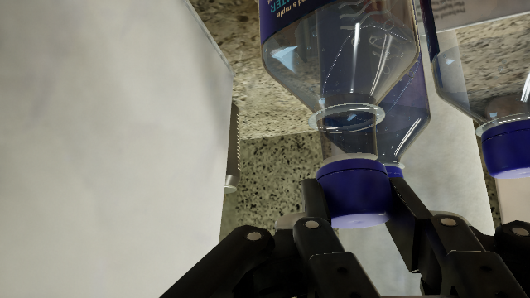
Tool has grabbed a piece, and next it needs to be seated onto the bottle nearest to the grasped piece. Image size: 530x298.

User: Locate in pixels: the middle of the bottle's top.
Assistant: x=350, y=160
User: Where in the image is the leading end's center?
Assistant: x=349, y=170
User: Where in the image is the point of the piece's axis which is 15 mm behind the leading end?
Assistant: x=353, y=205
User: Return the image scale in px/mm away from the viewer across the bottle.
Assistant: 0.6
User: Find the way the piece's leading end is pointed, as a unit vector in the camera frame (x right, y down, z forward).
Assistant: [-0.02, -0.91, 0.41]
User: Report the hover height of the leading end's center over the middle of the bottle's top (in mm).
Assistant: 4.7 mm
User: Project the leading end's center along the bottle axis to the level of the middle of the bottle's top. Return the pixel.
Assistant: x=348, y=160
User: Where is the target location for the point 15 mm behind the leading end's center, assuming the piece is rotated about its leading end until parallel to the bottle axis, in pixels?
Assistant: x=353, y=206
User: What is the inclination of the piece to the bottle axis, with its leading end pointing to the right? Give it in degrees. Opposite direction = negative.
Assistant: -1
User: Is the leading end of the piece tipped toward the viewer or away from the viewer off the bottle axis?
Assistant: away
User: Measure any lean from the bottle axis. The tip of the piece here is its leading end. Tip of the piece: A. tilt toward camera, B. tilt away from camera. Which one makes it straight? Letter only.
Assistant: A
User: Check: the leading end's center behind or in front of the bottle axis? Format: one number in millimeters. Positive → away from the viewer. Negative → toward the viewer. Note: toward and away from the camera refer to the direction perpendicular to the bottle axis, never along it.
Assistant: -0.3
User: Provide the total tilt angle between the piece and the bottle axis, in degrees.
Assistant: 8 degrees
